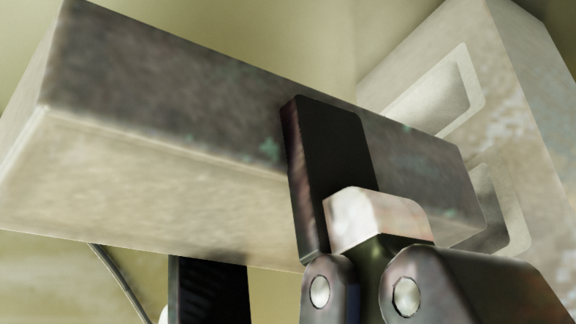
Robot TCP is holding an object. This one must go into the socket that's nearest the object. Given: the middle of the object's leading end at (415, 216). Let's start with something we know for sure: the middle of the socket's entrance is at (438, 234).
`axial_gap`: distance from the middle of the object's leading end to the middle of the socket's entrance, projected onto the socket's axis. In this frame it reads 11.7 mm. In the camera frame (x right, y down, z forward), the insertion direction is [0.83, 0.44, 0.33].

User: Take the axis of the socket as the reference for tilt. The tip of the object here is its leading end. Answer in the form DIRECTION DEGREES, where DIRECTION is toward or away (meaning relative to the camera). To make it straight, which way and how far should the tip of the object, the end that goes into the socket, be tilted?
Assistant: toward 11
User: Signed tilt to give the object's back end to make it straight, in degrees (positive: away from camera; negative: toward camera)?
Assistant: +11°
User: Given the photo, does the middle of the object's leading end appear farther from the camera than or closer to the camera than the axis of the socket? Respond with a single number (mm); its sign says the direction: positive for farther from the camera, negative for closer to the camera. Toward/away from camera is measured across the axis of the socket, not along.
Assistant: 0.1
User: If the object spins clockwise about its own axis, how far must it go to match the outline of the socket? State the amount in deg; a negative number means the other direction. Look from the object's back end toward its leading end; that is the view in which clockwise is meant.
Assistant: -1
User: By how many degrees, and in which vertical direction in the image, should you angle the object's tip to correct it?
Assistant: 7° down
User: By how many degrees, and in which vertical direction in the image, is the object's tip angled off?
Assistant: 7° up
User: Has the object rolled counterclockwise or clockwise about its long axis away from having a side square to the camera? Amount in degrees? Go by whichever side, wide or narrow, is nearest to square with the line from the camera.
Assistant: 34° counterclockwise
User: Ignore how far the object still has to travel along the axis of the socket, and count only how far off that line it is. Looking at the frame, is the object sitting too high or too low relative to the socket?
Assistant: Too high
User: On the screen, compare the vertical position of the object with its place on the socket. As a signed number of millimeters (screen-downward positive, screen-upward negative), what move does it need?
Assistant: +2.1 mm
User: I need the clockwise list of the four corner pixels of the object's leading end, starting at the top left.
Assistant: (357, 207), (459, 142), (491, 228), (373, 286)
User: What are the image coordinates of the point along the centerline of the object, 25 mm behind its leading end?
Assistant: (360, 202)
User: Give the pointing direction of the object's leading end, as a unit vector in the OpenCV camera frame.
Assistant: [0.79, 0.33, 0.52]
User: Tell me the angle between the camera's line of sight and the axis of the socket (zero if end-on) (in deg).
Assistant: 49
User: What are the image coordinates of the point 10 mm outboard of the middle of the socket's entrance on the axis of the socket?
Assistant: (416, 224)
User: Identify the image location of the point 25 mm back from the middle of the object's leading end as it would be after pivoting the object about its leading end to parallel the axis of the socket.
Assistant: (355, 189)
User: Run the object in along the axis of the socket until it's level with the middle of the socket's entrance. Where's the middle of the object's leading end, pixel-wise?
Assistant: (441, 228)
